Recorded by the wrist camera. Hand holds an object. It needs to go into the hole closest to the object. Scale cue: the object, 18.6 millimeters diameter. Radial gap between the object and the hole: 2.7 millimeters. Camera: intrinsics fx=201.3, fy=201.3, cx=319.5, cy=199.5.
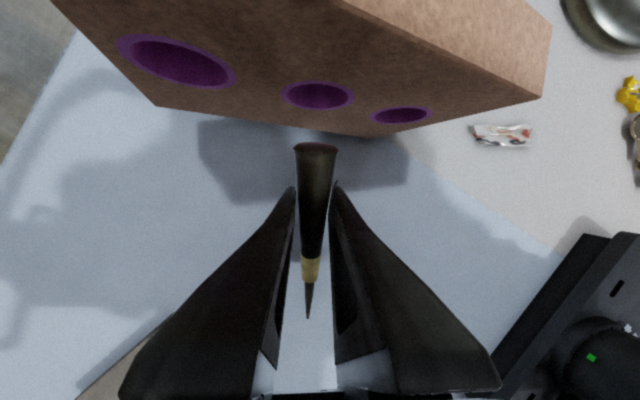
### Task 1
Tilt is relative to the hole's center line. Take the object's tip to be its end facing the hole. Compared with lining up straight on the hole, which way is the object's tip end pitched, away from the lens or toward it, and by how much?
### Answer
Toward the lens, 18.0°
